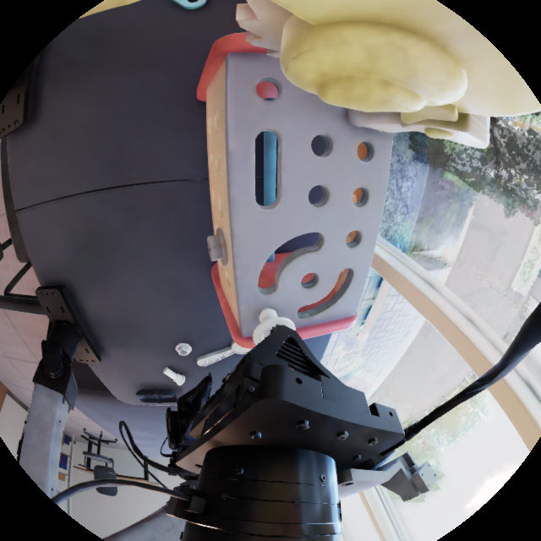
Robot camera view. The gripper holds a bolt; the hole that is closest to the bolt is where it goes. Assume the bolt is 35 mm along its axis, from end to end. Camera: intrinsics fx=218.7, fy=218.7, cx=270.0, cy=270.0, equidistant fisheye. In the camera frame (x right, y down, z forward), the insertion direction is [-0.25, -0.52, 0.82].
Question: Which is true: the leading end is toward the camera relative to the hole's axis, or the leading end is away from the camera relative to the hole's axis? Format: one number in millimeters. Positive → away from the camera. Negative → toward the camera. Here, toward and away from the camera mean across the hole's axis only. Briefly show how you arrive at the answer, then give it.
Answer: Leading end at (267,313), hole at (267,314)
Gap along the axis ≈ 0.6 mm
Pushed straight in, it lands at (266,313)
Its miss has a component of 1.5 px toward the camera
Scale that way ≈ 0.81 px/mm
Offset = 1.5 / 0.81 = 1.9 mm
So: -1.9
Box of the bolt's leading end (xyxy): [259, 307, 274, 319]
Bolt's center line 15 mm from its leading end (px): (271,325)
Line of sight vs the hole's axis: 45°
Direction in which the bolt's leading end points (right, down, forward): [-0.24, -0.51, 0.83]
